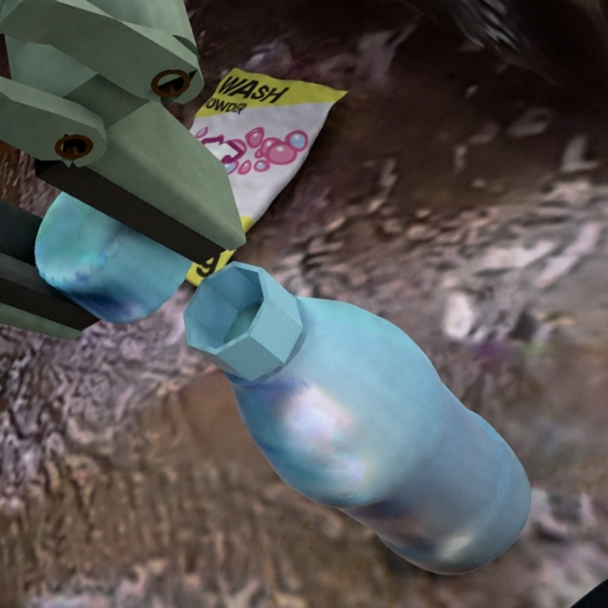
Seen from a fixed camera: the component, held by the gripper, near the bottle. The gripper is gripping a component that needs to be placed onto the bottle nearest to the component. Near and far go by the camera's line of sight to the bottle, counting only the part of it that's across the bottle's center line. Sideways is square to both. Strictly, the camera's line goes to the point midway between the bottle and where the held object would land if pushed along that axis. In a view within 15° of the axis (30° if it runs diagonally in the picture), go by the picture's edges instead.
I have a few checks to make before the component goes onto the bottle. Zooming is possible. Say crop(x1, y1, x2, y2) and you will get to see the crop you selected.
crop(50, 170, 330, 450)
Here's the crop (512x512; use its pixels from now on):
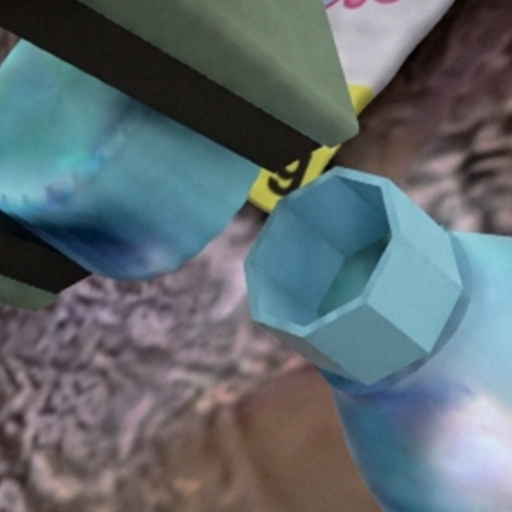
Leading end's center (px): (171, 171)
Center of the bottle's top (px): (319, 249)
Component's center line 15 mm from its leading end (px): (88, 109)
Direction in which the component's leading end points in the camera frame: [0.52, 0.46, 0.72]
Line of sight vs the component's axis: 54 degrees
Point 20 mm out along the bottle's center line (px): (229, 175)
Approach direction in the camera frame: [0.50, 0.47, 0.73]
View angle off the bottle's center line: 47 degrees
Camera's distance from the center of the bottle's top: 21.6 cm
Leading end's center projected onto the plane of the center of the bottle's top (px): (288, 264)
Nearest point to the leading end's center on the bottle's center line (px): (203, 154)
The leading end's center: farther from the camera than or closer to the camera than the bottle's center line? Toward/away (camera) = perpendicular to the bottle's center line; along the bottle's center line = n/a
Farther
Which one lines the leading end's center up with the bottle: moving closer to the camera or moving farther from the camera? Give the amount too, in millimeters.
Closer, 2.9 mm
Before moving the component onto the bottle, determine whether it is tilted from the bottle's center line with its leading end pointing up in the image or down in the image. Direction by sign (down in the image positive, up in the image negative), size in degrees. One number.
-1
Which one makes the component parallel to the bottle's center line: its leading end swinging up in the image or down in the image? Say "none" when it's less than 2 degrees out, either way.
none
